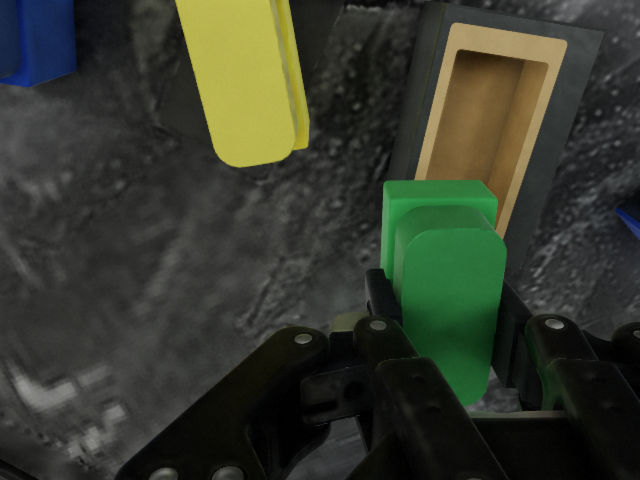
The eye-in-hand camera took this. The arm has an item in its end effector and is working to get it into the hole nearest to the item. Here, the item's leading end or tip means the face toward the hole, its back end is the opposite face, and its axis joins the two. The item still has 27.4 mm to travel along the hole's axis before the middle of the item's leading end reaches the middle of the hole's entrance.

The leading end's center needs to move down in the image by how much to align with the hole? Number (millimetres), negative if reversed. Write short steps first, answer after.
Leading end at (425, 268), hole at (477, 147)
Gap along the axis ≈ 27.4 mm
Pushed straight in, it lands at (412, 234)
Its miss has a component of 86.8 px down in the image
Scale that way ≈ 2.52 px/mm
Offset = 86.8 / 2.52 = 34.4 mm
Answer: -34.4

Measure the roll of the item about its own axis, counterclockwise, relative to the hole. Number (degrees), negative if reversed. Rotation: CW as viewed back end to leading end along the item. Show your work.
Across its leading end, its midline runs from (380, 268) to (471, 267)
Matched to the hole, that would run from (380, 261) to (470, 274)
So it's rolled about 9° counterclockwise
Answer: 9

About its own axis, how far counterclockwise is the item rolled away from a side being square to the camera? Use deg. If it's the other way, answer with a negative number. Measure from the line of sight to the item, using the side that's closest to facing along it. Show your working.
Across its leading end, its midline runs from (380, 268) to (471, 267)
Square to the camera, that would run from (383, 283) to (469, 251)
So it's rolled about 23° clockwise
Answer: -23

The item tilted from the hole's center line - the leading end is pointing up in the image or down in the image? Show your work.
Leading end at (425, 268)
30 mm back along its center line: (444, 315)
If it were straight, that would be at (445, 318)
The difference has a component of 3.0 px up in the image
At about 2.91 px/mm, that's 3.0 / 2.91 = 1.0 mm
Its back end leans asin(1.0 / 30) = 2° that way, so its leading end points down in the image
Answer: Down

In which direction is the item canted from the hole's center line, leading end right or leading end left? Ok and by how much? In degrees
Right, 1 degree
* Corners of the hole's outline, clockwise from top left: (457, 48), (549, 63), (494, 232), (414, 221)
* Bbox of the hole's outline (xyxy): [414, 48, 549, 232]
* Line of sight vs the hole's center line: 23 degrees
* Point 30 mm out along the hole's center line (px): (504, 174)
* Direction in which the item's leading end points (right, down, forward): [0.01, -0.40, 0.92]
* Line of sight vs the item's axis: 29 degrees
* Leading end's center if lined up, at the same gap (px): (501, 171)
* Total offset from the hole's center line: 40.3 mm
